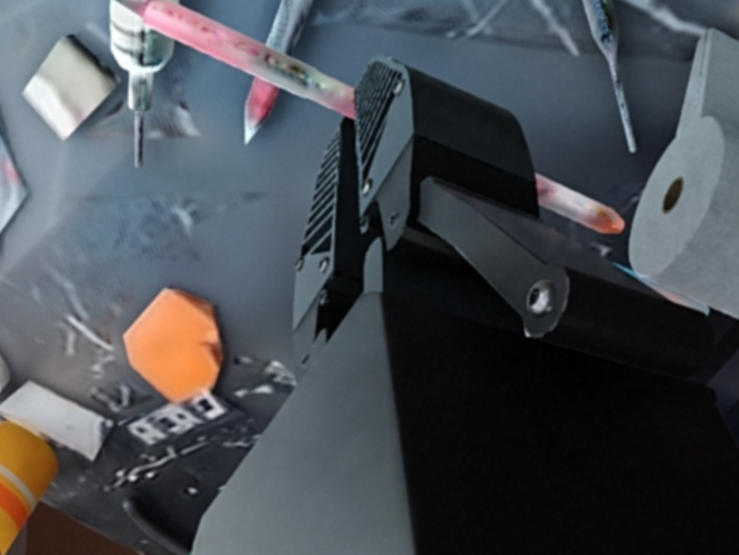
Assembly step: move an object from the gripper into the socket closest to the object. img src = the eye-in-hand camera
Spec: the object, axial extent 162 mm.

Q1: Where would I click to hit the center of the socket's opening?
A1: (672,195)

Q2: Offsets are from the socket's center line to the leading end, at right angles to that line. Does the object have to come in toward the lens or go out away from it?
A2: out

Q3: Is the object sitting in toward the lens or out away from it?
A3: in

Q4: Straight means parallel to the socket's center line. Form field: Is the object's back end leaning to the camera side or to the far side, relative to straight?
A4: The back end leans 9.9° to the camera side.

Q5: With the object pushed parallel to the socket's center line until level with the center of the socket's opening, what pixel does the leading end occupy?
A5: (659,244)

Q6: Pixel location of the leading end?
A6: (620,226)

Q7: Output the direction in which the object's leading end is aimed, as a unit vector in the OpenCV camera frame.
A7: [0.89, 0.42, 0.17]
